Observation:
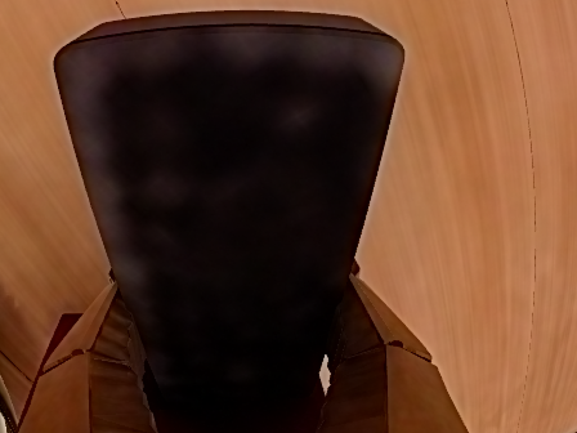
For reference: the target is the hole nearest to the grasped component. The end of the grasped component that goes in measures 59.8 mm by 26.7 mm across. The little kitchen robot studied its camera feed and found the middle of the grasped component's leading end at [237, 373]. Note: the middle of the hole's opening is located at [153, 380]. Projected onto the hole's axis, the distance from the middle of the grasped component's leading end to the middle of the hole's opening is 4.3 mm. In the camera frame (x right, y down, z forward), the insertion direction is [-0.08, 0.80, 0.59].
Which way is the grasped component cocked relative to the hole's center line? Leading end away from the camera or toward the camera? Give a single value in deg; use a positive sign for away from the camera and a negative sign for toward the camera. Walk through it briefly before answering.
Leading end at [237, 373]
50 mm back along its center line: [233, 288]
If it were straight, that would be at [241, 266]
The difference has a component of 18.2 px toward the camera
At about 1.69 px/mm, that's 18.2 / 1.69 = 10.8 mm
Its rear end leans asin(10.8 / 50) = 12° that way, so its leading end points away from the camera
So: 12

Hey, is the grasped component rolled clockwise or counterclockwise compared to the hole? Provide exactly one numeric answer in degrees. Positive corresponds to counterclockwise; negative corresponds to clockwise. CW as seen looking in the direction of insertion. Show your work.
Across its leading end, its midline runs from [169, 375] to [305, 370]
Matched to the hole, that would run from [169, 376] to [305, 369]
So it's rolled about 1° clockwise
So: -1

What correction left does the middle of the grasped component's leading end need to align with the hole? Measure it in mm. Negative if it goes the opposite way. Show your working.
Leading end at [237, 373], hole at [153, 380]
Gap along the axis ≈ 4.3 mm
Pushed straight in, it lands at [237, 380]
Its miss has a component of 83.6 px right
Scale that way ≈ 2.41 px/mm
Offset = 83.6 / 2.41 = 34.7 mm
So: 34.7

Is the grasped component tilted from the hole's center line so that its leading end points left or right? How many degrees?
Right, 4°
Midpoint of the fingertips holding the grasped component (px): [234, 289]
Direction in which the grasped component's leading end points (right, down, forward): [-0.04, 0.65, 0.76]
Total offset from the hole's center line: 34.9 mm
